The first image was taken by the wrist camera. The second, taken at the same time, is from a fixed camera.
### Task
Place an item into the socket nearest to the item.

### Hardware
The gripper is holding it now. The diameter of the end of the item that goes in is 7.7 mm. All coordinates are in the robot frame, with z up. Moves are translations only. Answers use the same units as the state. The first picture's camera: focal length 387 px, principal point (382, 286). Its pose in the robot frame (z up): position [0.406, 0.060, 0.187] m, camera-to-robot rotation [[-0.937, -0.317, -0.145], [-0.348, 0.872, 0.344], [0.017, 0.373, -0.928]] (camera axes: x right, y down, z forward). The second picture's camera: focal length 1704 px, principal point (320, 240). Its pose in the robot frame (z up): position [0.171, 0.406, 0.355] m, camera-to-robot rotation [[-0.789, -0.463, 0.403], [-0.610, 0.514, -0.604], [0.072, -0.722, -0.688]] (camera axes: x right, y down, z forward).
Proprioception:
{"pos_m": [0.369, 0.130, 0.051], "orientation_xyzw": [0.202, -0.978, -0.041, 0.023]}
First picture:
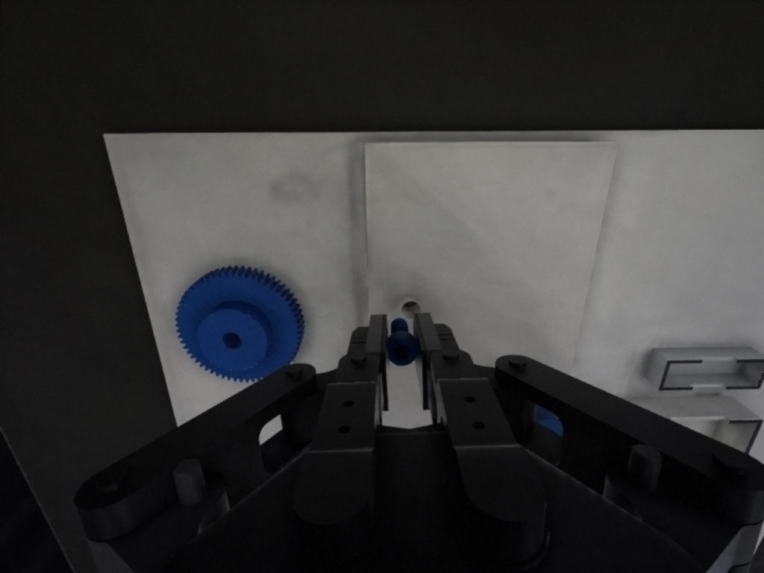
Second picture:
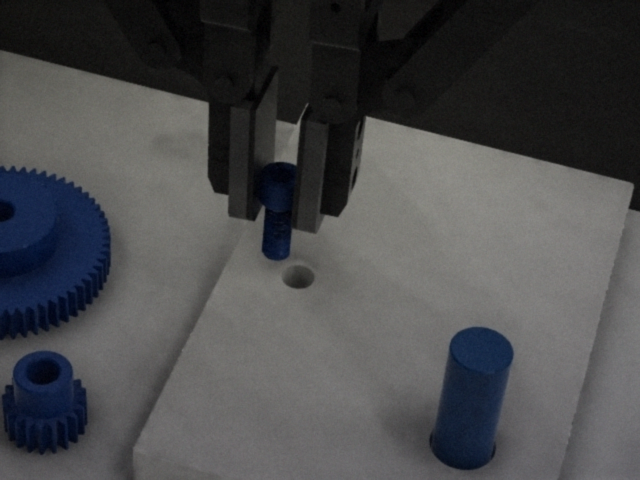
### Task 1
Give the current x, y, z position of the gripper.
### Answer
[0.369, 0.130, 0.051]

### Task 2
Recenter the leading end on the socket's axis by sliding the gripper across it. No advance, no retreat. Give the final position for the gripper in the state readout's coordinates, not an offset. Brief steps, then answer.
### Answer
Now at [0.369, 0.130, 0.051]
Move by [-0.005, -0.005, 0.000]
x: 0.369 - 0.005 = 0.364
y: 0.130 - 0.005 = 0.125
z: 0.051 + 0.000 = 0.051
Final answer: [0.364, 0.125, 0.051]
